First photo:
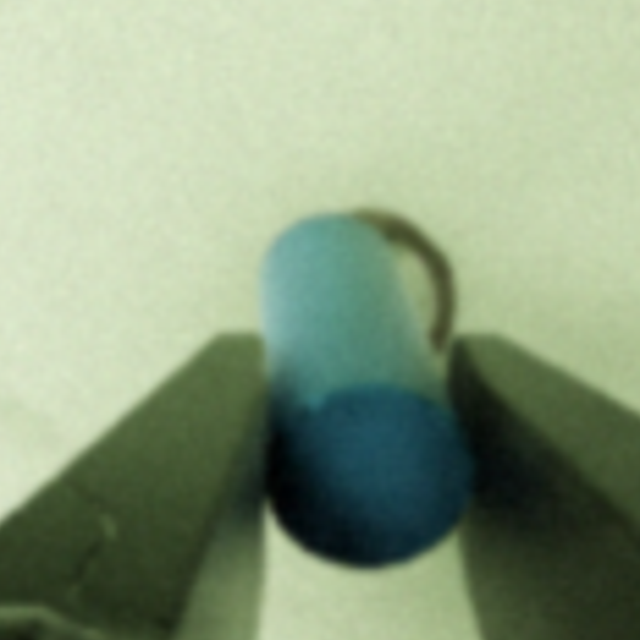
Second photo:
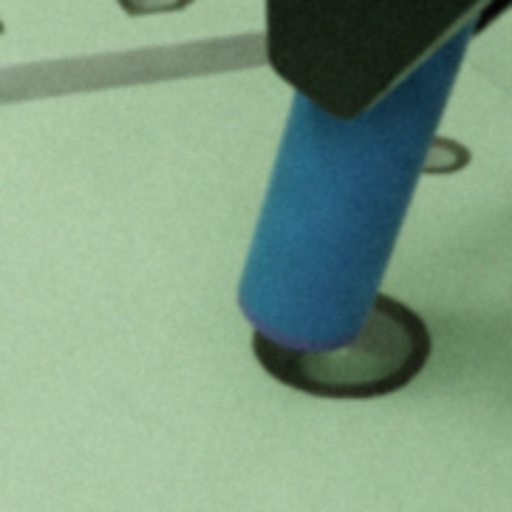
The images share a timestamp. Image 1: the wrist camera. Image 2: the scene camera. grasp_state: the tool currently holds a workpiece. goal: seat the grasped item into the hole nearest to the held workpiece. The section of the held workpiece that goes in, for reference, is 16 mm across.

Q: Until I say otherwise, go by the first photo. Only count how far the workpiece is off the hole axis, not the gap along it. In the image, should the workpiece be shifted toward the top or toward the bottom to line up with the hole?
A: Toward the bottom
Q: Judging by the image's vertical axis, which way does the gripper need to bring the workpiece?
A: Down
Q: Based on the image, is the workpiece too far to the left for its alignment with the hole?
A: Yes
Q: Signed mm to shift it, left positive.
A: -4.3 mm
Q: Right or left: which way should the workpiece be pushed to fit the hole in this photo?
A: It should be pushed to the right.
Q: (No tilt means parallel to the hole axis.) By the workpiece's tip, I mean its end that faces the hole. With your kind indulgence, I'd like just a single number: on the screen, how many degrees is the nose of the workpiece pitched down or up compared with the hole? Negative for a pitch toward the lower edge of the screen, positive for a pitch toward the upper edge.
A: +14°
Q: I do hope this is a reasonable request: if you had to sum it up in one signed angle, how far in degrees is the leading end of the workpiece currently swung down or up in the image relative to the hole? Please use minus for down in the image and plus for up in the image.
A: +14°
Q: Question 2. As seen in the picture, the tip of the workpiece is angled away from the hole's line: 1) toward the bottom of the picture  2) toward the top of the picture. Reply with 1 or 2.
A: 2
